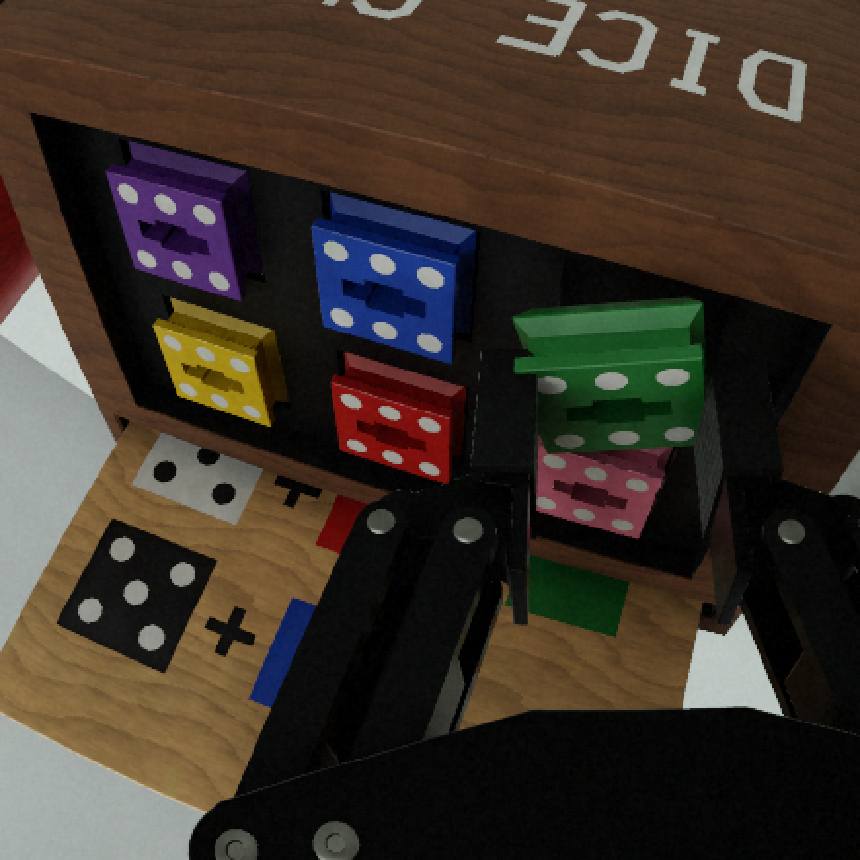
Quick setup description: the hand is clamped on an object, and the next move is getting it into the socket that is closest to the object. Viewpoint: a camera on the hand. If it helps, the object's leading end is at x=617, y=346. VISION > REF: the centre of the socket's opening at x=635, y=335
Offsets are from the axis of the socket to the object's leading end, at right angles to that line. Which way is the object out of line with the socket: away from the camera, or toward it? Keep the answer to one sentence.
It is out of line toward the camera.

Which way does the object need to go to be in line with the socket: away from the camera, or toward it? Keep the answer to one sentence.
It needs to go away from the camera.

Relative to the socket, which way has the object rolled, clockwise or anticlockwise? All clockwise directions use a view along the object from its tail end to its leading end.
Anticlockwise

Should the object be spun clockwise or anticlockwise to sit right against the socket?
clockwise

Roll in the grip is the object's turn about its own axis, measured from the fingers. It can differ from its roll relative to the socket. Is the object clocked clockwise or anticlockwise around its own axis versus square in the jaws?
Anticlockwise

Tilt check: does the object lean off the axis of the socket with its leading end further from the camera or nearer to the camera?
Nearer

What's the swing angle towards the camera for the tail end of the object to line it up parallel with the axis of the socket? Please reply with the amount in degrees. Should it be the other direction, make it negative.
6.2

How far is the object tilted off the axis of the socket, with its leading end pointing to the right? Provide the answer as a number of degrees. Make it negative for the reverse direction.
-14.2

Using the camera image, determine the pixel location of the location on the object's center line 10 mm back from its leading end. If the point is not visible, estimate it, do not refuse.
x=617, y=405

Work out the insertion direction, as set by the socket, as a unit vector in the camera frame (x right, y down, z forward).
[0.22, -0.72, 0.65]

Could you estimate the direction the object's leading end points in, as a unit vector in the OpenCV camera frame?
[0.00, -0.83, 0.56]

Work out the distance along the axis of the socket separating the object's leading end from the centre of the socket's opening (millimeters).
13 mm

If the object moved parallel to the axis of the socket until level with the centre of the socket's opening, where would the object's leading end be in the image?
x=634, y=286

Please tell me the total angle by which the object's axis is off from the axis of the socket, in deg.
15.4°
